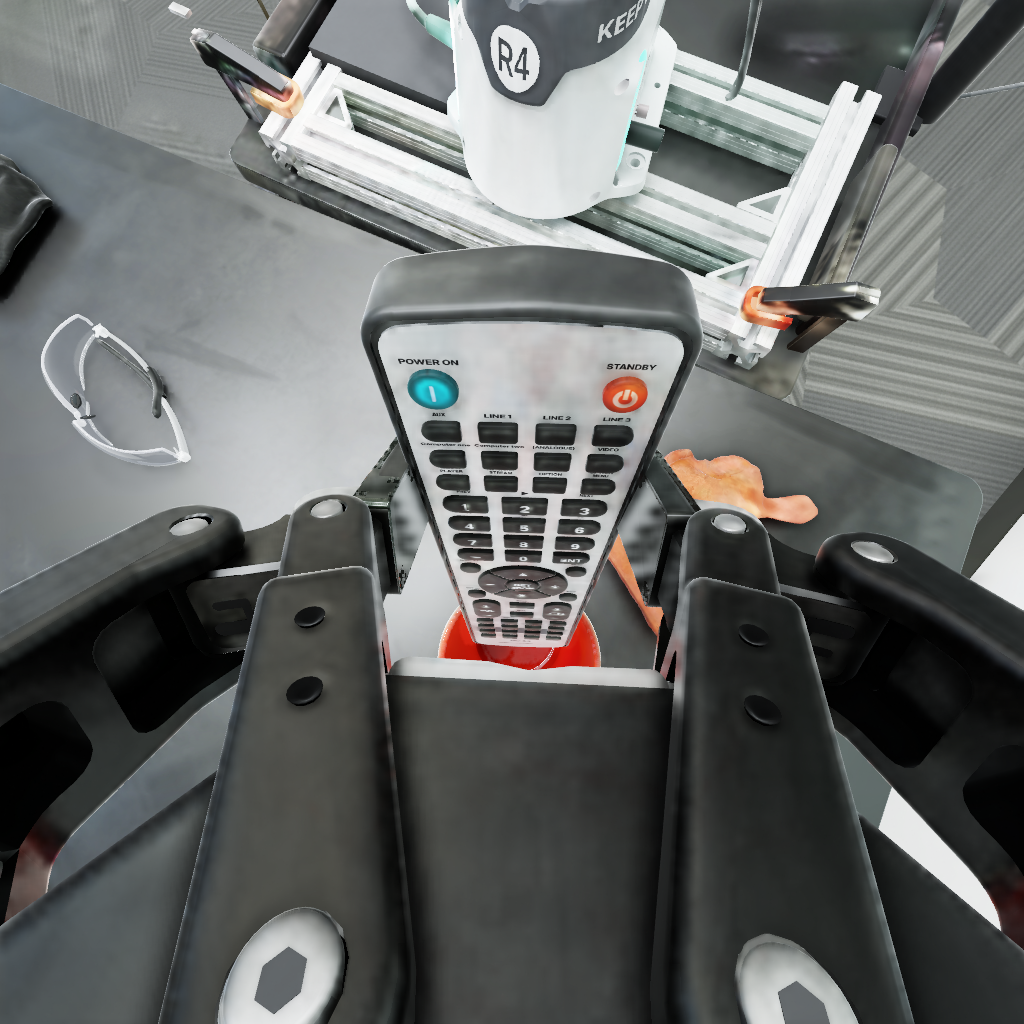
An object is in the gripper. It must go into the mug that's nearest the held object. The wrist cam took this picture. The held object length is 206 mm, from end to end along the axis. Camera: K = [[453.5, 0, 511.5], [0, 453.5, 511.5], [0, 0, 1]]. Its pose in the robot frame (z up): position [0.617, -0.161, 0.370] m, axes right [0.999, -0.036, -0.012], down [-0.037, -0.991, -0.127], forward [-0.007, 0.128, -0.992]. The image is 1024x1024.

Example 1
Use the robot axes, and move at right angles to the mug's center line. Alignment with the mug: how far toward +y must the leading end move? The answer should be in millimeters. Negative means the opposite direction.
-17.8
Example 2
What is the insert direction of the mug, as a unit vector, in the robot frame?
[0.00, 0.00, -1.00]
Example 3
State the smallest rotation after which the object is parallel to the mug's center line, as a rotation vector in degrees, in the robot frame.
[21, -1, 0]
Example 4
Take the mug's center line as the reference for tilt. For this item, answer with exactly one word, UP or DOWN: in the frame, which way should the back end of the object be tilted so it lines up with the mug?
DOWN
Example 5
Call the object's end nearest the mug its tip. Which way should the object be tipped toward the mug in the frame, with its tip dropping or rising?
rising
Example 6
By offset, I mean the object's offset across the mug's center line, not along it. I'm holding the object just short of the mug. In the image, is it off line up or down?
up
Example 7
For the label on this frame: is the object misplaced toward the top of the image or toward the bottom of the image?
Top
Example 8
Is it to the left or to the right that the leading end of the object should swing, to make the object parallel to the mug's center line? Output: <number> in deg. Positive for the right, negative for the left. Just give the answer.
0
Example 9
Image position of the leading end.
(520, 629)
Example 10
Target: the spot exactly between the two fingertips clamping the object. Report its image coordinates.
(524, 466)
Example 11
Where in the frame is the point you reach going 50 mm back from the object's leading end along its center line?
(521, 601)
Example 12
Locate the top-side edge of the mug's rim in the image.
(518, 584)
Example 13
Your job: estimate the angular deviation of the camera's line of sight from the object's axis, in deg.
14°
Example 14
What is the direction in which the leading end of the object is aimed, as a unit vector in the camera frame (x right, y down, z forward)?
[0.01, 0.48, 0.88]
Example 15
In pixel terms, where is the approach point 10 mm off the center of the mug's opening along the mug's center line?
(519, 665)
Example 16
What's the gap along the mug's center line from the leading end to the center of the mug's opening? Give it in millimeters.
Can't tell exactly when looking along the axis: probably 0 to 27 mm. A look from the side would help.
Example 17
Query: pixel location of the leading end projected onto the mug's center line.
(519, 664)
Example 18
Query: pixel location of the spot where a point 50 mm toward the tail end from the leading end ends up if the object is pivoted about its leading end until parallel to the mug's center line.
(521, 644)
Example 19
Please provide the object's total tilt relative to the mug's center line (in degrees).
21°
